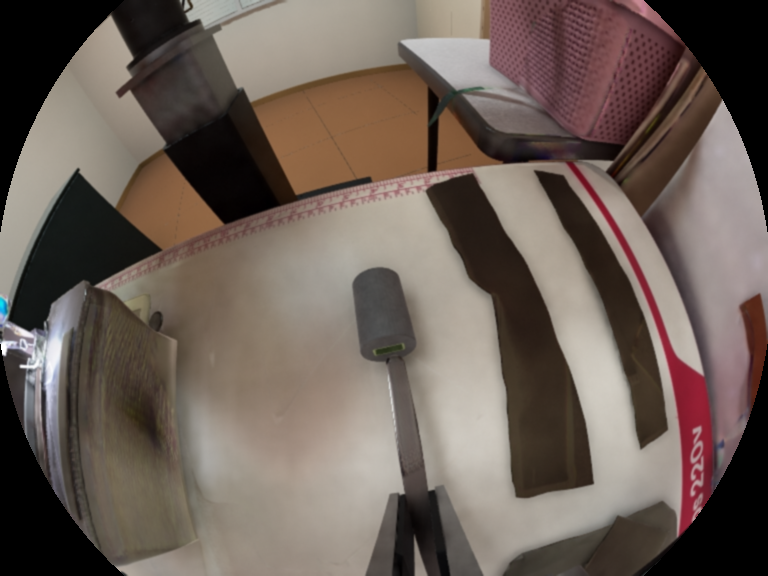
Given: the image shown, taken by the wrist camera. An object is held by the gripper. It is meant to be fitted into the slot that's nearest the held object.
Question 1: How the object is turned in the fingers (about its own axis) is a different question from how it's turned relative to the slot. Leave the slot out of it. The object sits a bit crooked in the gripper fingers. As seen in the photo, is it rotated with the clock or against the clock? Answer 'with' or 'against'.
with

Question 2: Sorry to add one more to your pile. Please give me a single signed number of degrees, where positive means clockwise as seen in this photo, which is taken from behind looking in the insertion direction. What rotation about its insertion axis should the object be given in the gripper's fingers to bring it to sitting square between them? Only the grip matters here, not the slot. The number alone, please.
-8.9

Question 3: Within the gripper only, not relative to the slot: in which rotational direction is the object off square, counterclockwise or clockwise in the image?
Clockwise

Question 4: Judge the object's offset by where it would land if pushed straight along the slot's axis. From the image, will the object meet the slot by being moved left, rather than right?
Yes
